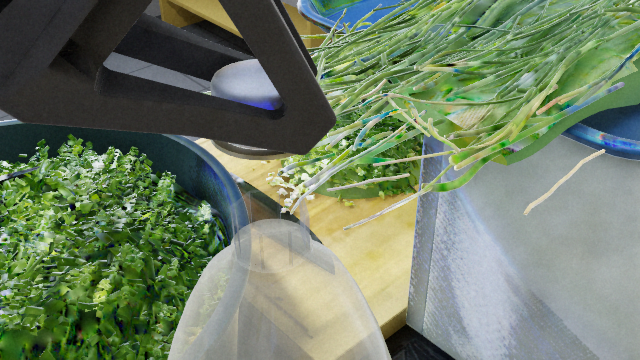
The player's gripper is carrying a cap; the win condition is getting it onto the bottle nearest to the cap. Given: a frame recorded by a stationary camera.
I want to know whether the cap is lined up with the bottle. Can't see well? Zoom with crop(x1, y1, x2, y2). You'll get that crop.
crop(110, 20, 360, 270)
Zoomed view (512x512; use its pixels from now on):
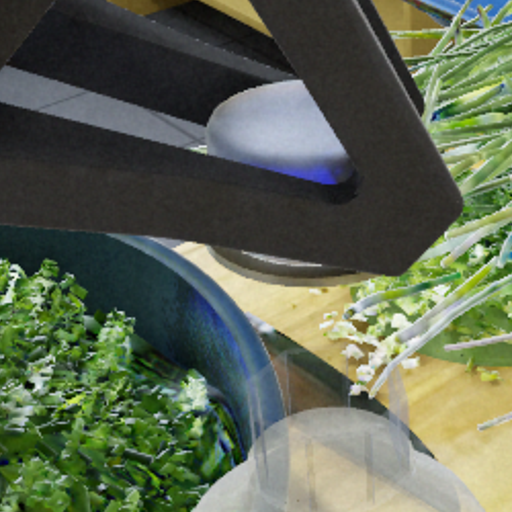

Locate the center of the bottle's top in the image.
(326, 390)

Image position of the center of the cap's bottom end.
(316, 231)

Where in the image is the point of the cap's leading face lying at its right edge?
(428, 226)

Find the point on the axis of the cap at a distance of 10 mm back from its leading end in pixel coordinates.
(314, 169)

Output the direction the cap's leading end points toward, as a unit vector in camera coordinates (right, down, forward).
[-0.01, 0.85, 0.53]

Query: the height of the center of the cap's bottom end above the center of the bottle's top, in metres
0.0265 m

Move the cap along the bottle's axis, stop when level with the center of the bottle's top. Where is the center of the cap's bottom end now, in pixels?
(325, 374)

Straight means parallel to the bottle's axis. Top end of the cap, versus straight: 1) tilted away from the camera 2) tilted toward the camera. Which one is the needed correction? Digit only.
2

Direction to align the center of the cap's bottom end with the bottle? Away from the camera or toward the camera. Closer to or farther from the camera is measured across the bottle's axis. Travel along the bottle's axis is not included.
Toward

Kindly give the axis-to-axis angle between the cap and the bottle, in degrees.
4°
